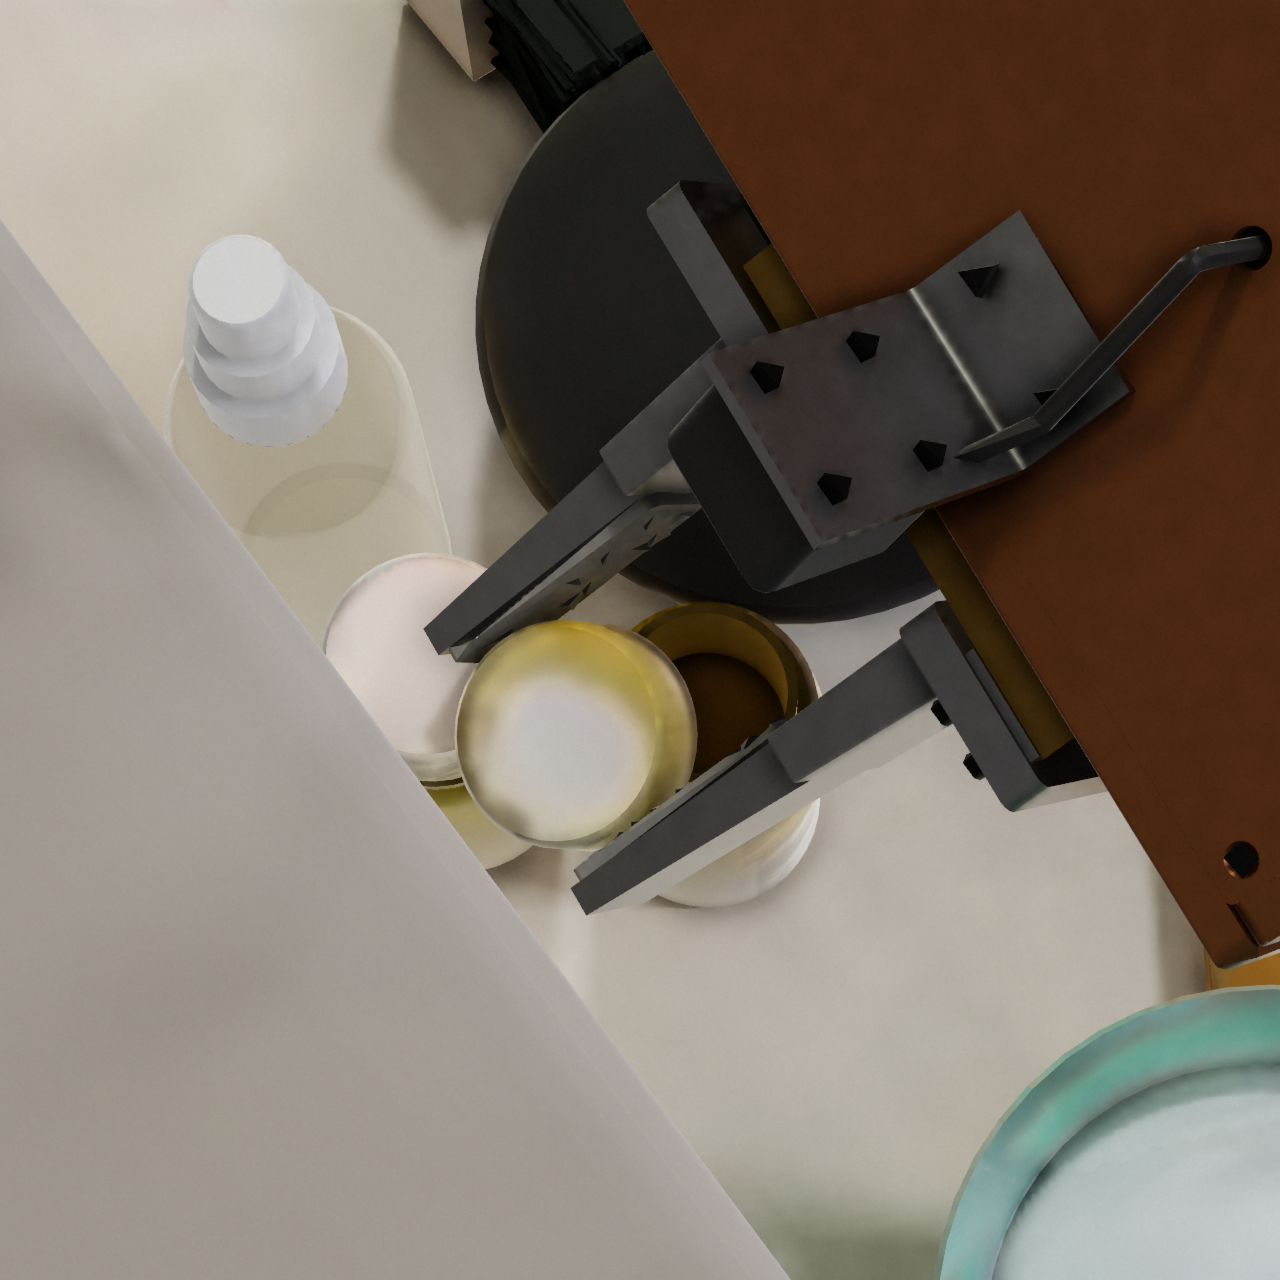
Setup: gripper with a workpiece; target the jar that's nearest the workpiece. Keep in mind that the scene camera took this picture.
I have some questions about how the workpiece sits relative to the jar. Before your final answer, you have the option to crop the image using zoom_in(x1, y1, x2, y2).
zoom_in(360, 490, 970, 1100)
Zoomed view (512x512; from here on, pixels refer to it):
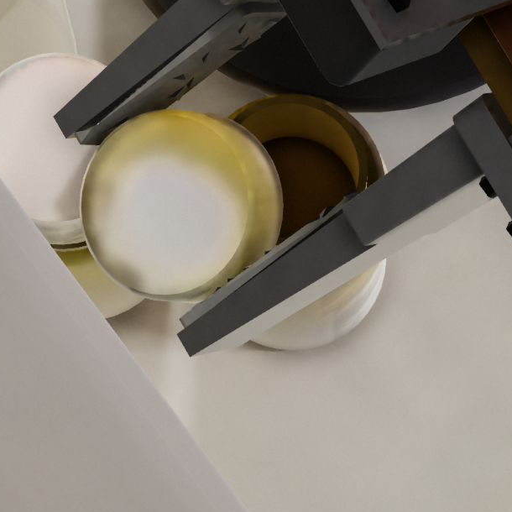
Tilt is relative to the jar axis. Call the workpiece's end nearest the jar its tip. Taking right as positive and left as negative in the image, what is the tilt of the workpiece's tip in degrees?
19°
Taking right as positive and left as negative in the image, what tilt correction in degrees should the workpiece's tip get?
-19°
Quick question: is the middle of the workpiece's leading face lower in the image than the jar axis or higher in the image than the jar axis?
Lower
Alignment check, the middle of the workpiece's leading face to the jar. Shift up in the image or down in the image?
Up
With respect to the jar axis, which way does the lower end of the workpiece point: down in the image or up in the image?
Up
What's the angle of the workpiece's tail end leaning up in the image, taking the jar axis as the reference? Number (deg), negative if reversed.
-10
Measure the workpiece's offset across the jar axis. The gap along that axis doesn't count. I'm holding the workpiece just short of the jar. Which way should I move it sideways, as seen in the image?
Right.
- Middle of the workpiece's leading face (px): [196, 207]
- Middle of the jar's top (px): [289, 170]
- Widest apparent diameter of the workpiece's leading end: 192 px
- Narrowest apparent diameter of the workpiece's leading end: 177 px
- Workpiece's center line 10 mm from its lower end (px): [174, 205]
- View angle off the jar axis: 13 degrees
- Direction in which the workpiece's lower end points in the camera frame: [0.35, 0.05, 0.93]
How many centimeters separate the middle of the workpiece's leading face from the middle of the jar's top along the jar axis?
Unclear when looking along the axis: probably 0 to 2.1 cm. A side view would settle it.
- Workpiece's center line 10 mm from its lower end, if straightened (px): [194, 194]
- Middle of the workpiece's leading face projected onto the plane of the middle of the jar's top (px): [198, 218]
